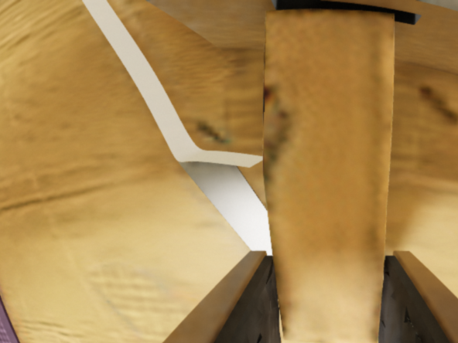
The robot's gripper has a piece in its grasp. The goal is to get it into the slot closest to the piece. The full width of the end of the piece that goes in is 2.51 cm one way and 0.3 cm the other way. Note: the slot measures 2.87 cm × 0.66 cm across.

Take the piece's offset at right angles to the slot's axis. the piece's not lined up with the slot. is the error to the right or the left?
to the left
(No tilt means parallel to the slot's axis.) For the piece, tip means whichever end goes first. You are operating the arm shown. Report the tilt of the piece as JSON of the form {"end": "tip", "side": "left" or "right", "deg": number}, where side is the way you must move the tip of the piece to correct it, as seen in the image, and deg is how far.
{"end": "tip", "side": "right", "deg": 5}
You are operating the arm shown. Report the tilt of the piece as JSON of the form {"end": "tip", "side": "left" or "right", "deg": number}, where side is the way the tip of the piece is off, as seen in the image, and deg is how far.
{"end": "tip", "side": "left", "deg": 5}
